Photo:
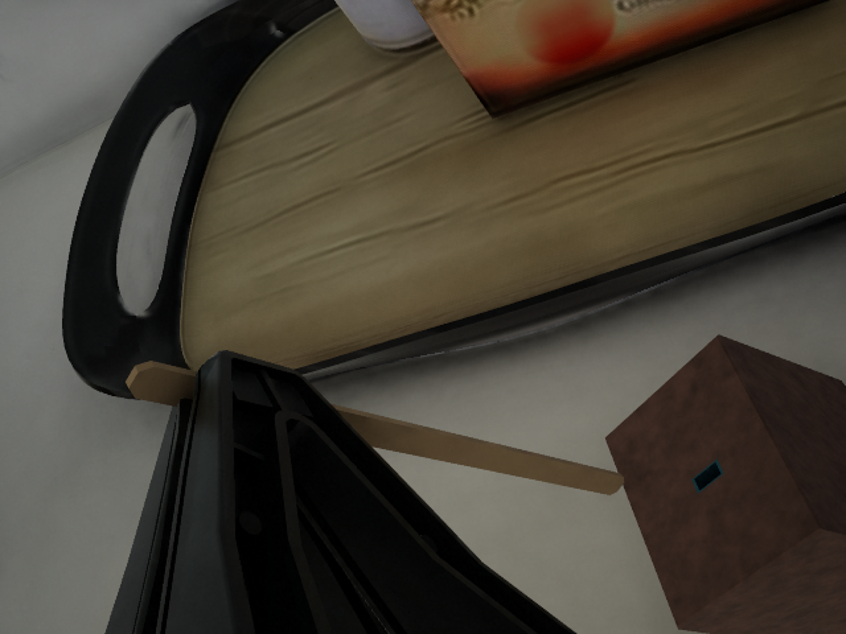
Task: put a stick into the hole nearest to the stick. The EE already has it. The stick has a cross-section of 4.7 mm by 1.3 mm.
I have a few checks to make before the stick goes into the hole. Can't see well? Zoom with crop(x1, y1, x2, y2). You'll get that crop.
crop(420, 274, 780, 634)
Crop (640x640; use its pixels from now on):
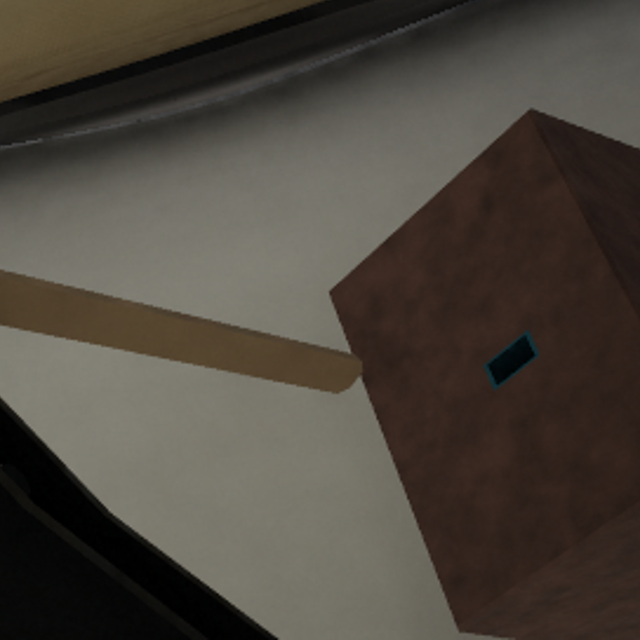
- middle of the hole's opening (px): (511, 360)
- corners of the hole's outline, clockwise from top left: (487, 364), (525, 334), (535, 355), (497, 385)
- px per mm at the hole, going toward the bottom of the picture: 8.5
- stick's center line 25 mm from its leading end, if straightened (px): (179, 334)
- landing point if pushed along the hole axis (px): (478, 405)
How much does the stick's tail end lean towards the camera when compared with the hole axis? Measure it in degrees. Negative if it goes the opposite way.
+16
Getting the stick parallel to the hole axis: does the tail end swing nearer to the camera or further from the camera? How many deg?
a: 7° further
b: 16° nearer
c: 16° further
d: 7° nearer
c
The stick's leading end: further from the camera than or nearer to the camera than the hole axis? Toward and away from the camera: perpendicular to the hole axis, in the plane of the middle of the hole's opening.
further
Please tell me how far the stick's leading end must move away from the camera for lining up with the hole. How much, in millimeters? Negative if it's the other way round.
-3.5
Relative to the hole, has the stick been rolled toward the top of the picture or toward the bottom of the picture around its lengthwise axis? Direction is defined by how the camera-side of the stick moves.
up
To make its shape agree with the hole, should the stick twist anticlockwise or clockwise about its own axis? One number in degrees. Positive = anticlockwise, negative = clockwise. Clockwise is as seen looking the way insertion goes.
-18
